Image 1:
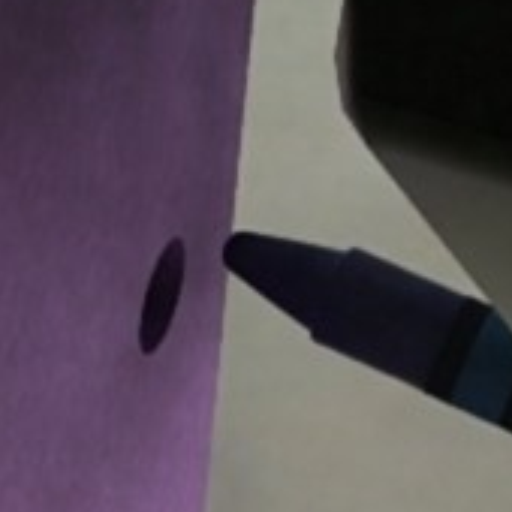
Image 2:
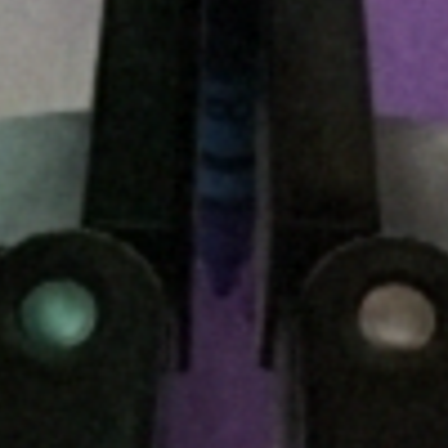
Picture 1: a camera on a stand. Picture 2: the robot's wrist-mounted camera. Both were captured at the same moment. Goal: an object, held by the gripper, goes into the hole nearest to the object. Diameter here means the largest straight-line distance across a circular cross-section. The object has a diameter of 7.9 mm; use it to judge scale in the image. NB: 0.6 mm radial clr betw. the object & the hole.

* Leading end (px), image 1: (224, 244)
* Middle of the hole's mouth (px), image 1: (162, 296)
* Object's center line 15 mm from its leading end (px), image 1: (405, 325)
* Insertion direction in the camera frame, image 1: [-0.93, -0.29, 0.24]
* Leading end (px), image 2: (221, 291)
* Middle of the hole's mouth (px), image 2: (276, 297)
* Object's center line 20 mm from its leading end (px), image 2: (226, 173)
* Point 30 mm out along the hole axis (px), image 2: (270, 145)
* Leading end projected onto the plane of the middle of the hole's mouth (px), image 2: (222, 302)
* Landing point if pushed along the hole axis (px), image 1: (192, 236)
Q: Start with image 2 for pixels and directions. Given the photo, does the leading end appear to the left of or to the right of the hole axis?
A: Left
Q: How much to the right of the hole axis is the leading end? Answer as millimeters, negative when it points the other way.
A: -6
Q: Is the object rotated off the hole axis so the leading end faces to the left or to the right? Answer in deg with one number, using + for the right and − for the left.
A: -5
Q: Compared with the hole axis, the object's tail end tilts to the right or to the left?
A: Right
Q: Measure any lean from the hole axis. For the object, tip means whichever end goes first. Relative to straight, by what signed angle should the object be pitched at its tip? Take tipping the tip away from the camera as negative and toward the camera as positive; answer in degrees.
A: -8°
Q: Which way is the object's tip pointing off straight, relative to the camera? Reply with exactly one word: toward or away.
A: toward
